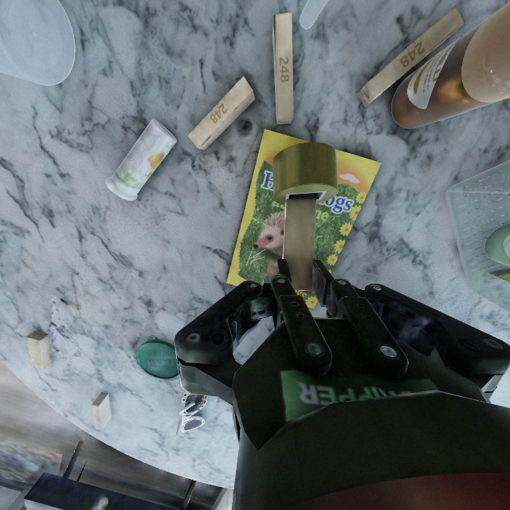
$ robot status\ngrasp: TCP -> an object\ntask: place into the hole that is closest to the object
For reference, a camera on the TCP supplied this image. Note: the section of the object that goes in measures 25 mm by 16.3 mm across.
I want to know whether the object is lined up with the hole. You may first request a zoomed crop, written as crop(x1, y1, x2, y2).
crop(200, 140, 370, 310)
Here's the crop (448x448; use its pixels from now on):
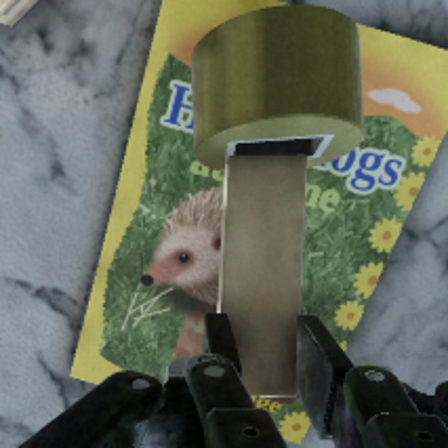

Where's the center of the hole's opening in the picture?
[276, 149]

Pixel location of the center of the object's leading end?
[263, 162]

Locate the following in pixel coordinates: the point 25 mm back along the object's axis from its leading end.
[262, 237]

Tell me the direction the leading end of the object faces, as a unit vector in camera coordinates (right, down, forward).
[0.03, -1.00, 0.05]

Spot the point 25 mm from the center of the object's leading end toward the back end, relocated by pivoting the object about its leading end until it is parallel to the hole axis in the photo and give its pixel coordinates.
[266, 236]

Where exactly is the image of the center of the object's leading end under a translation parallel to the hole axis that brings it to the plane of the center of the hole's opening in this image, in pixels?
[263, 157]

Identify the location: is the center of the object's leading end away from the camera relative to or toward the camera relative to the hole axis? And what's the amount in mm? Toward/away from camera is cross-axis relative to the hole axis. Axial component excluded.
away, 7 mm

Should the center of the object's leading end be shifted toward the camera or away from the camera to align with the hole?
toward

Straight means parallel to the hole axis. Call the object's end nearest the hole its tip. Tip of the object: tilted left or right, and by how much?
Right by 3°

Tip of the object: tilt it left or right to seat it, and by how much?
Left by 3°
